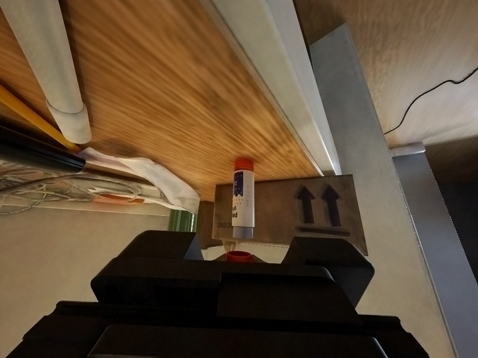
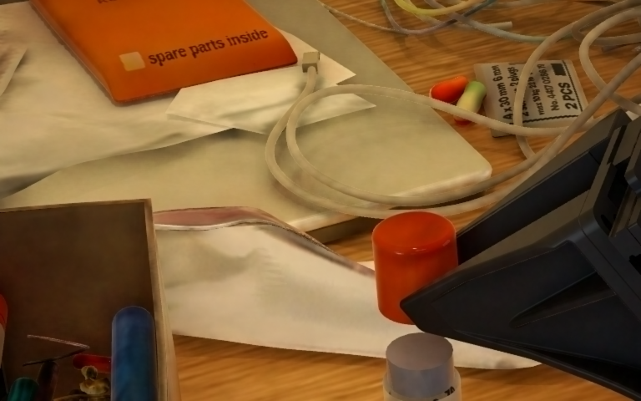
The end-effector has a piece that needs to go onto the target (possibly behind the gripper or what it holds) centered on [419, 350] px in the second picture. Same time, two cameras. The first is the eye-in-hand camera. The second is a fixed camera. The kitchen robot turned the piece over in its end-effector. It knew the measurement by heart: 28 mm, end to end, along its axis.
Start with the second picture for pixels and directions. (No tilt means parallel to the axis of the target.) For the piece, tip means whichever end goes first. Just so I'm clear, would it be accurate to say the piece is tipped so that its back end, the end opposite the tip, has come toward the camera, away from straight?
No
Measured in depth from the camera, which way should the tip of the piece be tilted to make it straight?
Away from the camera
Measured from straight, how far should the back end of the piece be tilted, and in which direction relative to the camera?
1.5°, toward the camera
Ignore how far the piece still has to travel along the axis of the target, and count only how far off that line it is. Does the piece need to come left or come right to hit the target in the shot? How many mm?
Left, 1.0 mm
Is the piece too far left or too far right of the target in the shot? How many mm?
Right, 1.0 mm
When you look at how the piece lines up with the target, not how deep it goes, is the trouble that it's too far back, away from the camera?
Yes
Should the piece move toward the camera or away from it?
toward
